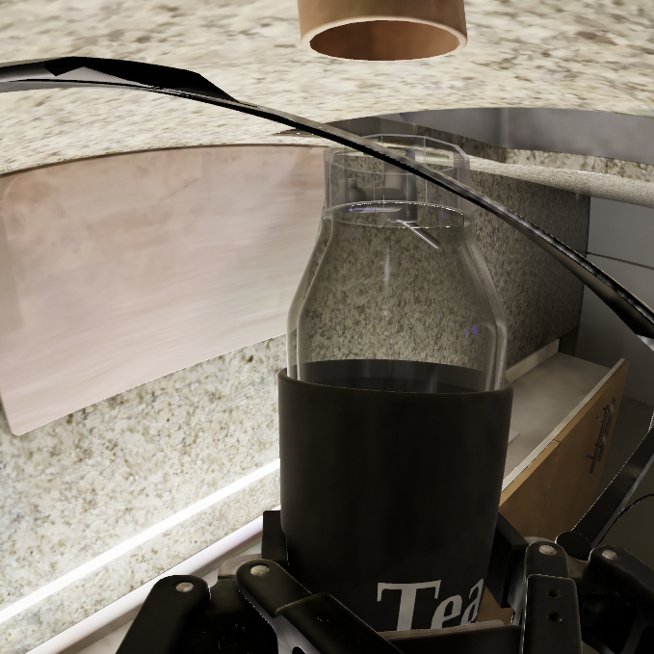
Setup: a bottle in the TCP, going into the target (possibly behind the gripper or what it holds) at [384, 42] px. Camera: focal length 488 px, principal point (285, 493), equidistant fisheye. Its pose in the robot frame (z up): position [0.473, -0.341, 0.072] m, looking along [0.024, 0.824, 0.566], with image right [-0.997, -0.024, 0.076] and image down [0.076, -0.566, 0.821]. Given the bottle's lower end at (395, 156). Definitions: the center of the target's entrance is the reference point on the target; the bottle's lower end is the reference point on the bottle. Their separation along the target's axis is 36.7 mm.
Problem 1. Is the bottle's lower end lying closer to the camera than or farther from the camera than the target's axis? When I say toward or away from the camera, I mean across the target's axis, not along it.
closer
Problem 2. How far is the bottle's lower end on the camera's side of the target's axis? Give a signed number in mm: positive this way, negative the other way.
+4.2
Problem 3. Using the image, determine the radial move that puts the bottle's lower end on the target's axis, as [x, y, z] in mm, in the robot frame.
[-0.1, 4.3, 0.0]
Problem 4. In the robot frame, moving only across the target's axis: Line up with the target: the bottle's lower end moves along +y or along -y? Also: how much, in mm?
4.3 mm +y
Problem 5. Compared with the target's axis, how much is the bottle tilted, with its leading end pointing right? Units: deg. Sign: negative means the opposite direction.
+1
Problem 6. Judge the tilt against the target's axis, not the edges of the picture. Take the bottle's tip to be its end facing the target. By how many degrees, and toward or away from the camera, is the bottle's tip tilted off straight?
13 degrees, away from the camera.
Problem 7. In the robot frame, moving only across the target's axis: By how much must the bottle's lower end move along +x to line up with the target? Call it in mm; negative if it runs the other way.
-0.1
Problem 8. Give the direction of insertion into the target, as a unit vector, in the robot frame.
[0.00, 0.00, -1.00]
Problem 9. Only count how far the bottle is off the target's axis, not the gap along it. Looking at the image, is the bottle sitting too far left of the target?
No
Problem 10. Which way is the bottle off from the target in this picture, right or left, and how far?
Right, 0.9 mm
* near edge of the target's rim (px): (382, 19)
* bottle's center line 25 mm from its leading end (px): (397, 240)
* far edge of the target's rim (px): (386, 60)
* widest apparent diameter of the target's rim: 149 px
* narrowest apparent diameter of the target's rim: 40 px
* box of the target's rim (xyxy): [309, 20, 459, 60]
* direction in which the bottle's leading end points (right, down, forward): [-0.02, -0.93, -0.38]
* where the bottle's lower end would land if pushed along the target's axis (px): (387, 38)
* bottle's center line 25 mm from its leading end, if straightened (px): (398, 240)
